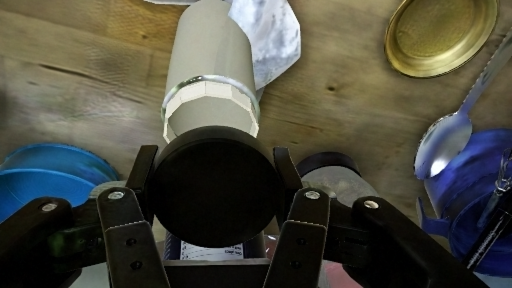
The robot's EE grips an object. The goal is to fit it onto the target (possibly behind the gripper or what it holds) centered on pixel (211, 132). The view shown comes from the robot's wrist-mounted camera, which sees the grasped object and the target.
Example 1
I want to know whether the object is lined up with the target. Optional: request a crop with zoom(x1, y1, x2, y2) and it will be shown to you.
zoom(110, 50, 320, 260)
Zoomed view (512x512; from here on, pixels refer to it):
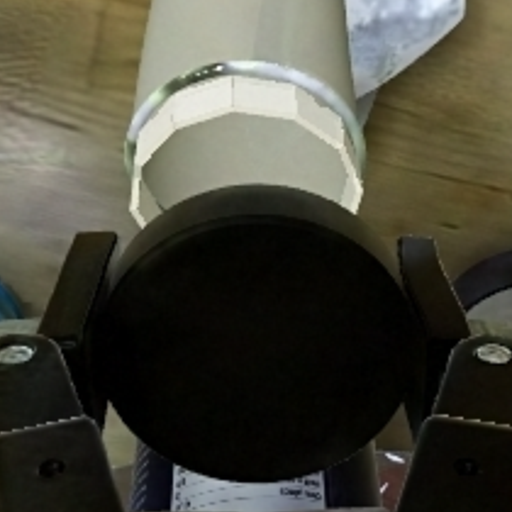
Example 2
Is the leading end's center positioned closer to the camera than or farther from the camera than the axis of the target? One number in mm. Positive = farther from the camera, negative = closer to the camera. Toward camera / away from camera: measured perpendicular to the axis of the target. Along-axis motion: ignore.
0.3
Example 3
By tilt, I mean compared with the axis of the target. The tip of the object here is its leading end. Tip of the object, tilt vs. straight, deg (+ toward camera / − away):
-17.1°
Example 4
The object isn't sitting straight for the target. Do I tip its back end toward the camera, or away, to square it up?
Away
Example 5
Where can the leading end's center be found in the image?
[258, 318]
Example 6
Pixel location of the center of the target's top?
[247, 200]
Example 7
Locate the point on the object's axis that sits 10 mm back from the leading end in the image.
[258, 350]
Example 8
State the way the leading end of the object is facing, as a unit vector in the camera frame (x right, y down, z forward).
[-0.09, -0.43, 0.90]
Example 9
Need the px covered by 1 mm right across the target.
5.2
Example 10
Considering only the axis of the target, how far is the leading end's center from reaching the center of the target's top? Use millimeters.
30.5 mm
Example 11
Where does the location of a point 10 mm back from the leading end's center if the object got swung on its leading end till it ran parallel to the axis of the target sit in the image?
[259, 364]
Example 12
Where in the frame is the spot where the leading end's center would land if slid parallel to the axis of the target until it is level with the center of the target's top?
[257, 202]
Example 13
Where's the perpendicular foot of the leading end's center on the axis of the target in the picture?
[246, 317]
